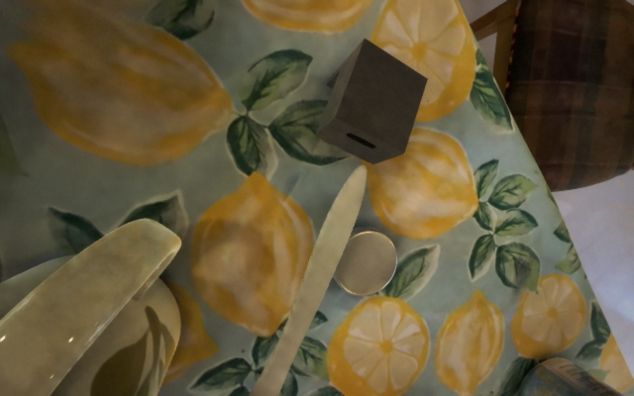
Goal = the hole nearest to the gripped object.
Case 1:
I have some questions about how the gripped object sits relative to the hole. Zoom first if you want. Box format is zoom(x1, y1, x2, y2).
zoom(280, 70, 480, 270)
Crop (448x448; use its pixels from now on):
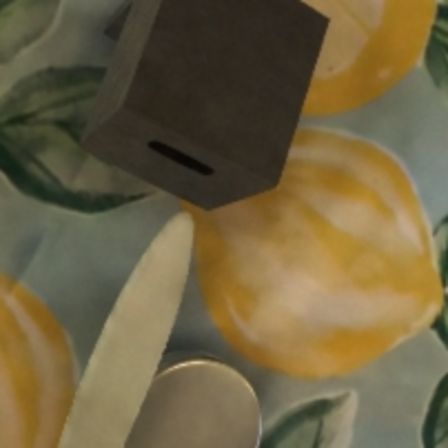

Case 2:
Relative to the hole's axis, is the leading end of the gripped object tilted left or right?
right

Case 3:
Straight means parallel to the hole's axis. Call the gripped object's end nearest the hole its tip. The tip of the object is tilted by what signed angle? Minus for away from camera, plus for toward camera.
+10°

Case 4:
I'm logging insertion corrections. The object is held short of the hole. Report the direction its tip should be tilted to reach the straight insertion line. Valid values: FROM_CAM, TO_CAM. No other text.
FROM_CAM

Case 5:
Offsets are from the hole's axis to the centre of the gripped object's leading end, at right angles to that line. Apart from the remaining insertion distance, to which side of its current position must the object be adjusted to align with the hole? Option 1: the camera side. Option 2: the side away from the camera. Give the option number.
1
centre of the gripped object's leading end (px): (187, 212)
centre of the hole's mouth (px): (181, 158)
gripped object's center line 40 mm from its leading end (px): (102, 414)
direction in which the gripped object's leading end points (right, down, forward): [0.38, -0.92, -0.02]
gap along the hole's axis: 7.7 mm
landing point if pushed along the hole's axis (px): (199, 174)
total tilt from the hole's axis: 11 degrees
